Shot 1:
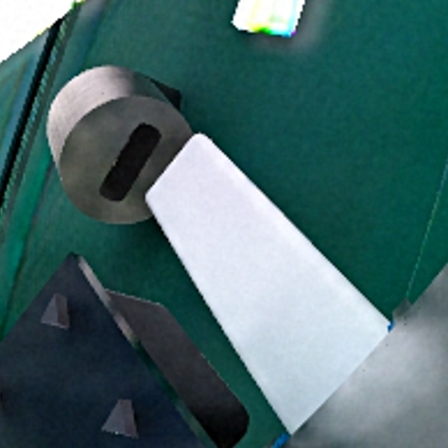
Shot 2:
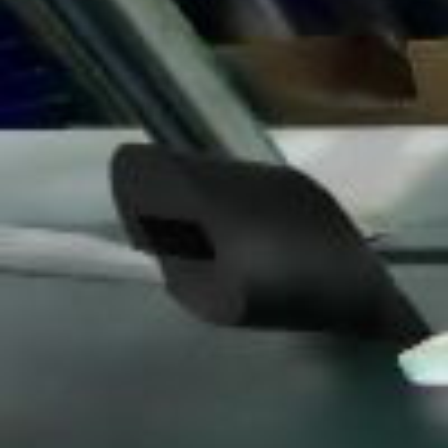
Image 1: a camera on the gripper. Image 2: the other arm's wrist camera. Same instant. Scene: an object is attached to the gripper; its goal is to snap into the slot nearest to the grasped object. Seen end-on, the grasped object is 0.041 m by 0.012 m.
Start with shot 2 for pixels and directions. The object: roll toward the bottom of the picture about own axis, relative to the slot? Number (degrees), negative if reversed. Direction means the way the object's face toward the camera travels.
8
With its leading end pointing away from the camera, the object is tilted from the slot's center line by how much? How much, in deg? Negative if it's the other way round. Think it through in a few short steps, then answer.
If it were straight, the object would be seen about 66° from end-on
It's seen about 65° from end-on
Its tail end leans 66 - 65 = 1° nearer to the camera, so its leading end points further from the camera
Answer: 1
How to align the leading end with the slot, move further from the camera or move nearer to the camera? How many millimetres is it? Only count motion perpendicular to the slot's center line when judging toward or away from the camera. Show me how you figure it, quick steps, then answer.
Shot 2: leading end at [125, 261], slot at [177, 238]
Shot 1: leading end at [178, 171], slot at [129, 163]
Let g be the gap along the axis, d the offset away from shot 2's camera, and s the offset downward in shot 2
s ≈ 10.9 mm
In shot 2 it looks 18.2 mm out along the axis: 0.9 g + 0.43 d = 18.2
In shot 1 it looks 17.7 mm across the axis (right is positive): -0.83 d + 0.55 s = 17.7
Solving: g = 27.0 mm, d = -14.1 mm
Answer: further, 14.1 mm
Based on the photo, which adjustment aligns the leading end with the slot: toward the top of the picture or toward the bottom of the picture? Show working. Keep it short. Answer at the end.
Leading end at [125, 261], slot at [177, 238]
Gap along the axis ≈ 27.0 mm
Pushed straight in, it lands at [211, 268]
Its miss has a component of 31.7 px toward the bottom of the picture
Scale that way ≈ 2.9 px/mm
Offset = 31.7 / 2.9 = 10.9 mm
Answer: up
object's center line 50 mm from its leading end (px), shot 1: [219, 224]
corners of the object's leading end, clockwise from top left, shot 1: [197, 130], [215, 143], [161, 211], [141, 199]
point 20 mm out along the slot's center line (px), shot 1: [140, 181]
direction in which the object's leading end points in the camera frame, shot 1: [-0.38, -0.35, 0.86]
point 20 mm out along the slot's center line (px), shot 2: [112, 231]
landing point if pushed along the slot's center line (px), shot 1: [161, 147]
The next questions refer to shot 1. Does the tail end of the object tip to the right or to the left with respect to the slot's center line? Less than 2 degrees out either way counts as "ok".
ok
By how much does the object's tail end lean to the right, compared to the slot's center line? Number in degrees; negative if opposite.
0
